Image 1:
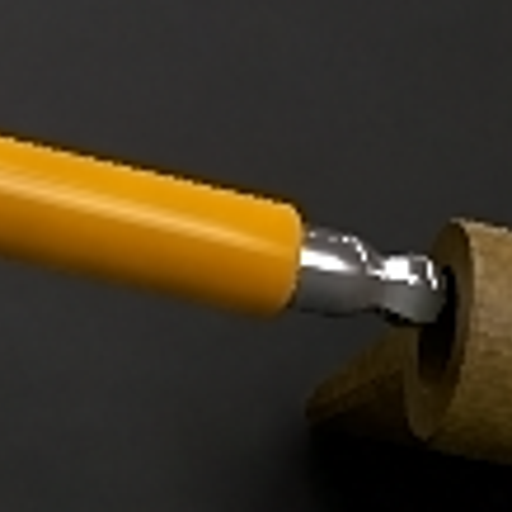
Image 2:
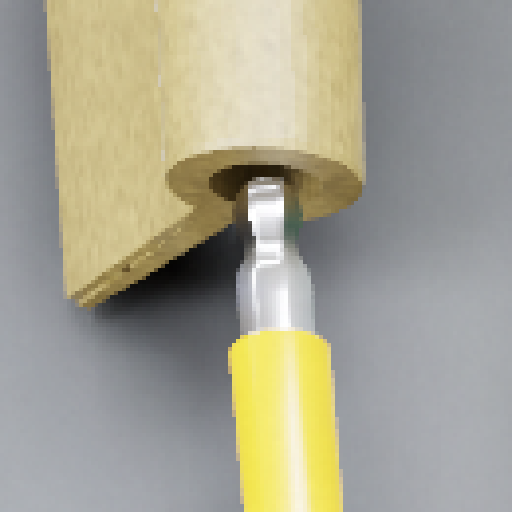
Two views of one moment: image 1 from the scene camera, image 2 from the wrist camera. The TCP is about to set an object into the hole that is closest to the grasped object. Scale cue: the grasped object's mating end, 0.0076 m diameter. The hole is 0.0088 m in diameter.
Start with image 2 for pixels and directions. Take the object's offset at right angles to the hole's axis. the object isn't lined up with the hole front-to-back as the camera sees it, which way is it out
forward, toward the camera
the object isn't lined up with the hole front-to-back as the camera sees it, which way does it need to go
back, away from the camera
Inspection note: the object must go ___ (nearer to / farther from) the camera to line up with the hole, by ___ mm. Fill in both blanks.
Farther from, 3.0 mm
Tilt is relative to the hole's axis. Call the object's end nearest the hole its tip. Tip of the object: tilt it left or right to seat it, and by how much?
Right by 3°
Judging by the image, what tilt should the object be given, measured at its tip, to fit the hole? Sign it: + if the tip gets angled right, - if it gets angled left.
3°
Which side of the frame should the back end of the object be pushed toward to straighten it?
Left
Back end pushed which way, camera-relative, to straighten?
Away from the camera.
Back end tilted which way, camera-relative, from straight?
Toward the camera.
